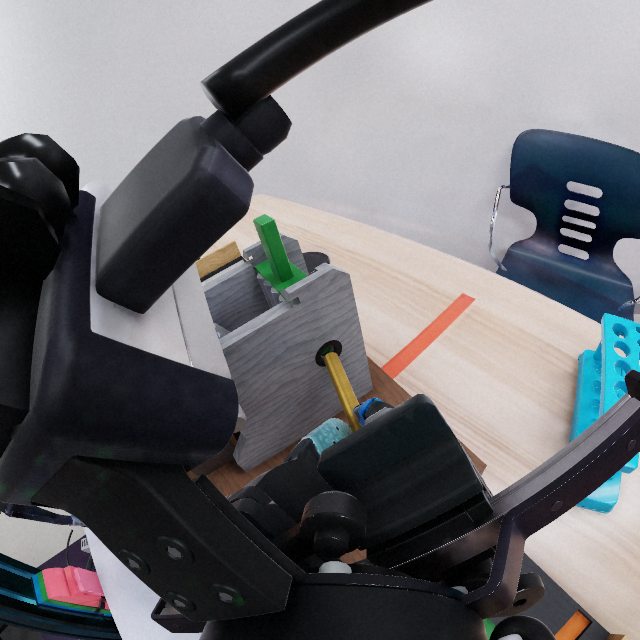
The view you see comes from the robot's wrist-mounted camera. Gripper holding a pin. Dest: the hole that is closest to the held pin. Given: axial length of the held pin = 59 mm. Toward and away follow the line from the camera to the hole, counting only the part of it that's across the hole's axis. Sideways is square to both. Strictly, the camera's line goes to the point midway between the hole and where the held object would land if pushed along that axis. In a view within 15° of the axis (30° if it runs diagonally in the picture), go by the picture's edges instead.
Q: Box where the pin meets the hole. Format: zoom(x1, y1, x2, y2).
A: zoom(300, 310, 400, 410)
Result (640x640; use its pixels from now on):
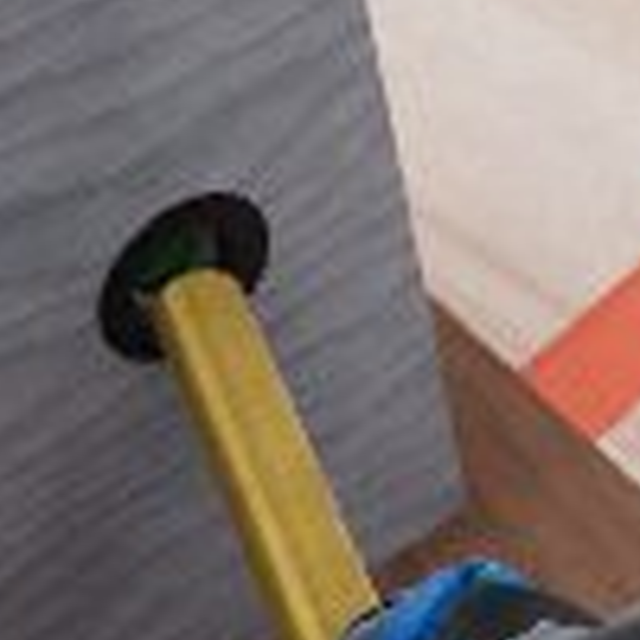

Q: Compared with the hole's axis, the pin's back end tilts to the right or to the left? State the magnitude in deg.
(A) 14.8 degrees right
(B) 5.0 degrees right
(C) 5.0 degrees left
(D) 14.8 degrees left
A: D

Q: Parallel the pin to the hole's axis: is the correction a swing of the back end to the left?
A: No

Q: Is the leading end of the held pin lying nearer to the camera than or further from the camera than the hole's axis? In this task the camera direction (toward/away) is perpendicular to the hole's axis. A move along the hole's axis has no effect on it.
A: Nearer

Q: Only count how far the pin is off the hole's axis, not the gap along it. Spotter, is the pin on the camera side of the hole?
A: Yes

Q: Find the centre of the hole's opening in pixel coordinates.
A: (185, 277)

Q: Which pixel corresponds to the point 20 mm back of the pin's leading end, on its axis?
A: (267, 476)

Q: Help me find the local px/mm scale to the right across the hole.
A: 11.4

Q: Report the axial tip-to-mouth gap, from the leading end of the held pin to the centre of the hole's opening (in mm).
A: 5.6

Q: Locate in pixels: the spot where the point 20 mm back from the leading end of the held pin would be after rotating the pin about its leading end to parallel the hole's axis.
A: (326, 444)

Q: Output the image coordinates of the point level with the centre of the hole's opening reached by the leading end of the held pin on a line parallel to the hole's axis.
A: (160, 263)
